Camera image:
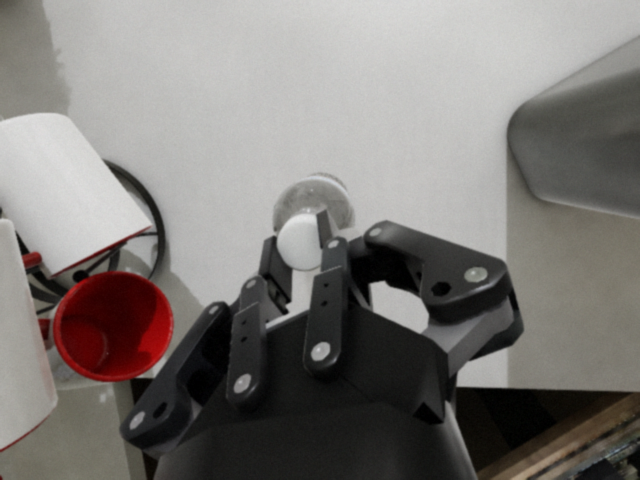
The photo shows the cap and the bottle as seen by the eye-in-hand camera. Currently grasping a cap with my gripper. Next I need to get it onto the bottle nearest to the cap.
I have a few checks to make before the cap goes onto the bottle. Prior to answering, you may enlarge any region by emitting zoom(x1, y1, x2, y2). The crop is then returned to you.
zoom(260, 190, 360, 290)
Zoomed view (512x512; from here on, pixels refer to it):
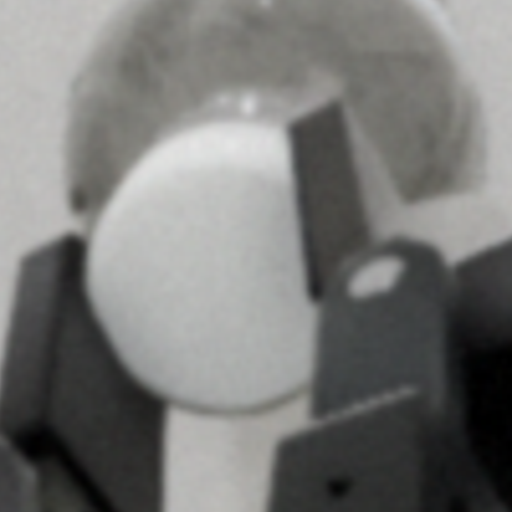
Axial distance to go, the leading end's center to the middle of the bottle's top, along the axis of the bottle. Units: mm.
Can't tell exactly from nearly end-on: roughly 23 to 46 mm. A side view would help.
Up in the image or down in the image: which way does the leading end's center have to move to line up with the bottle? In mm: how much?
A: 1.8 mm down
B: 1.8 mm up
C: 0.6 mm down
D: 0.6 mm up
A
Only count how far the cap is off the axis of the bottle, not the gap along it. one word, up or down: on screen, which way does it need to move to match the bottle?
down
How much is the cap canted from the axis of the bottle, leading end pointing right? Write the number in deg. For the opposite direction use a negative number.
0
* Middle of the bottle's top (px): (249, 220)
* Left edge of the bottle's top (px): (125, 219)
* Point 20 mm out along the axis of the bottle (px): (234, 257)
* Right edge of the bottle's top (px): (373, 221)
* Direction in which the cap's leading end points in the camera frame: [0.05, -0.24, 0.97]
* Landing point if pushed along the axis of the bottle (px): (253, 207)
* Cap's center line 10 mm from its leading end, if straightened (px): (226, 276)
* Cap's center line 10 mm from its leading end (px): (226, 277)
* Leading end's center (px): (235, 254)
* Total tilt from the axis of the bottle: 0°
